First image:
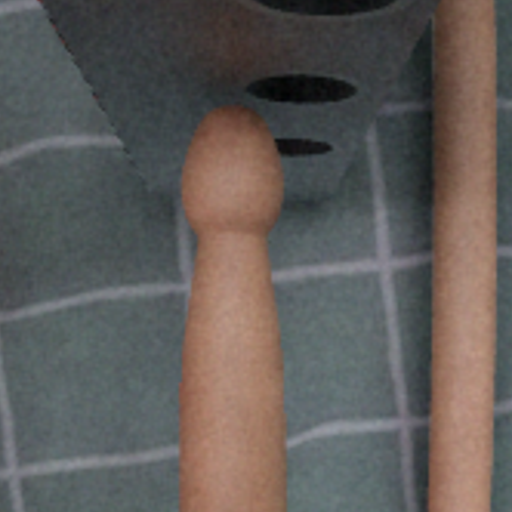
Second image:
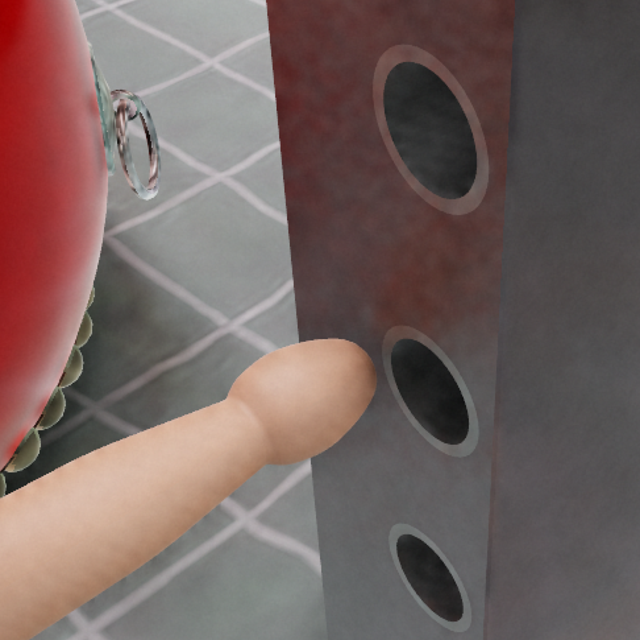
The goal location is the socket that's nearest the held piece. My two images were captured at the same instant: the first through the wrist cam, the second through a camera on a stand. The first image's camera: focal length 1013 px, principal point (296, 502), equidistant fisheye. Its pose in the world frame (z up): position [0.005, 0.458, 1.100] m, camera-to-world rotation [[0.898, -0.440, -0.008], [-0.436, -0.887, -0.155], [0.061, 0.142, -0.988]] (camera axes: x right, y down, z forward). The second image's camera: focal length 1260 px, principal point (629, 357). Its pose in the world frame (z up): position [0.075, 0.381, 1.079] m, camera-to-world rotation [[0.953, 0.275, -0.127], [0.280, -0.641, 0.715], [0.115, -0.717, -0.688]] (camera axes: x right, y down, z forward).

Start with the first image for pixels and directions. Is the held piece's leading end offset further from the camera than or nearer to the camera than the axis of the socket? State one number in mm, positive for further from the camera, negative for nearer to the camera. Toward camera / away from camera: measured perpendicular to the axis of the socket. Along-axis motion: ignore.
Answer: -1
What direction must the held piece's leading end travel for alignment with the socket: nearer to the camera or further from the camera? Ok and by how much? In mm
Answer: 1 mm further
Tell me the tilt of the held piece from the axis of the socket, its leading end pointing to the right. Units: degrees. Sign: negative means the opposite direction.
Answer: -1
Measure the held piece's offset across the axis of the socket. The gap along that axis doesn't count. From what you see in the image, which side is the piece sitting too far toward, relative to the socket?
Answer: The left
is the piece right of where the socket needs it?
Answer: no
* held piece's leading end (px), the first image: (233, 107)
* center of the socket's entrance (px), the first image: (301, 90)
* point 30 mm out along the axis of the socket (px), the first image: (296, 298)
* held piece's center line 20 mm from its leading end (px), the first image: (232, 246)
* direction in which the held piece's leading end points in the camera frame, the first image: [0.00, -0.99, -0.15]
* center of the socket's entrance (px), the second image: (429, 392)
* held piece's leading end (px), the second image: (365, 361)
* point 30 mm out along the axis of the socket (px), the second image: (231, 510)
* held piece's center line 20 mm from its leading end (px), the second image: (238, 436)
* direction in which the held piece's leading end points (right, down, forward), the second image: [0.67, -0.46, 0.58]
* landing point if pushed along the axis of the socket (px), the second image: (383, 351)
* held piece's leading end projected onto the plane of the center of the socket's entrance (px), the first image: (233, 87)
